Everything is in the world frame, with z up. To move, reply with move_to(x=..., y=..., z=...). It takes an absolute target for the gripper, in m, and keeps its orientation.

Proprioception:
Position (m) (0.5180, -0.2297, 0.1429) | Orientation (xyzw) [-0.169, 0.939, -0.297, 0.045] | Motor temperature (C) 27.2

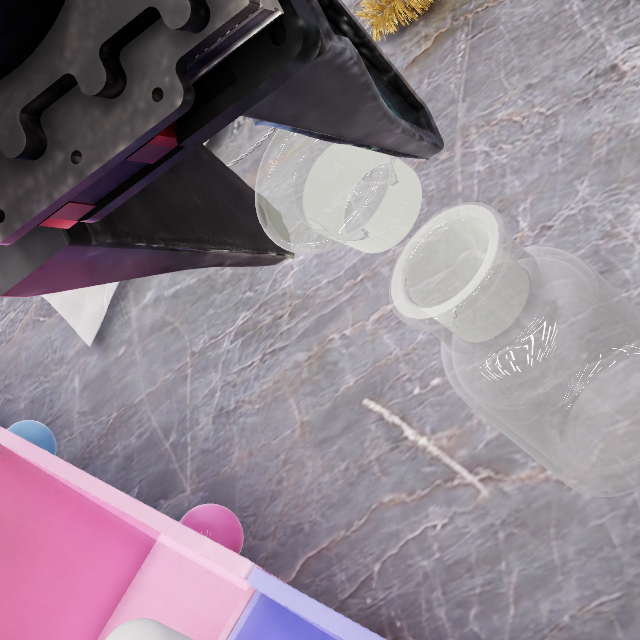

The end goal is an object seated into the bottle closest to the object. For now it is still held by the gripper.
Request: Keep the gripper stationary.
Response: move_to(x=0.5180, y=-0.2297, z=0.1429)
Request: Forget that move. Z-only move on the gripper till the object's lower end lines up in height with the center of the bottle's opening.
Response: move_to(x=0.5180, y=-0.2297, z=0.1221)
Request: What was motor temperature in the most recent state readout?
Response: 27.2 C
